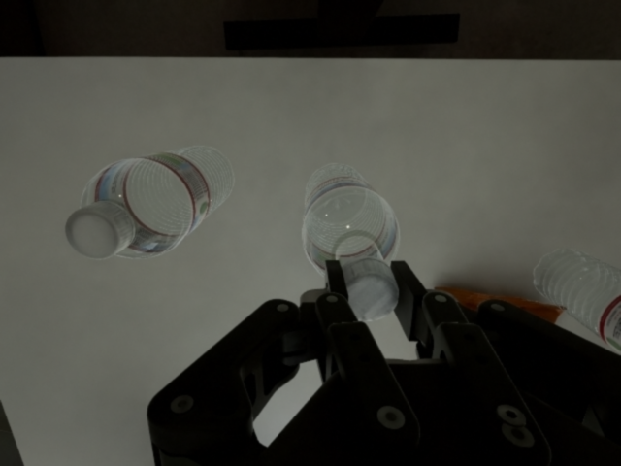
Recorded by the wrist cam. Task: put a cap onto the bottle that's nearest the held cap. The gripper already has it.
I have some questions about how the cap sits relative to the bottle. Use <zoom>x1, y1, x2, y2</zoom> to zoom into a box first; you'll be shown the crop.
<zoom>310, 200, 430, 320</zoom>
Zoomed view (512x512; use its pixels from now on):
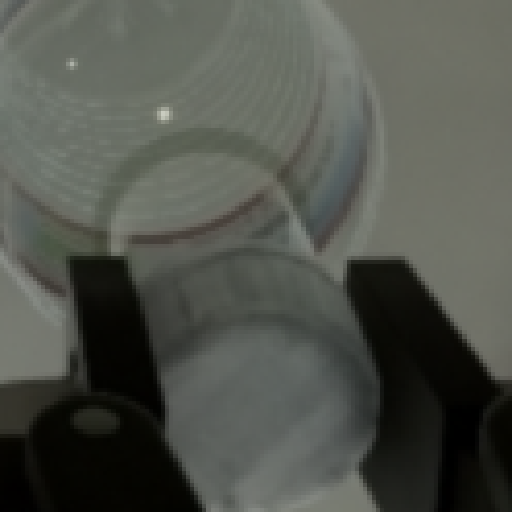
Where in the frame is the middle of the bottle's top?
(203, 238)
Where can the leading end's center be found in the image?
(234, 344)
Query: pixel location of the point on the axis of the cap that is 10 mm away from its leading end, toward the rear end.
(249, 395)
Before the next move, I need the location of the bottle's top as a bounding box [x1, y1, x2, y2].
[90, 131, 315, 339]
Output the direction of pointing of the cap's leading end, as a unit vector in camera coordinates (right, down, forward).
[-0.02, -0.45, 0.90]
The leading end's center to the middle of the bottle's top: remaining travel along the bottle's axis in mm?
24.8 mm
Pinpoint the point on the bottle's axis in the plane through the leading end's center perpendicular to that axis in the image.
(230, 319)
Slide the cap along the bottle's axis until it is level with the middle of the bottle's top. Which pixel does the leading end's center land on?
(206, 260)
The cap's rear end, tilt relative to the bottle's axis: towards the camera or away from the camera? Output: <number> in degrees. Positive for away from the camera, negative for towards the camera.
8
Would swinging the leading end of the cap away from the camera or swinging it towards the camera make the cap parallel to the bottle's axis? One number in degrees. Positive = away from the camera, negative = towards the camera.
8
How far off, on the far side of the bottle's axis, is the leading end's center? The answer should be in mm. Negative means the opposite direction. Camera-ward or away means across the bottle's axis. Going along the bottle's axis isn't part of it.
3.2
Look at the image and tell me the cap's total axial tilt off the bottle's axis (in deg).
8°
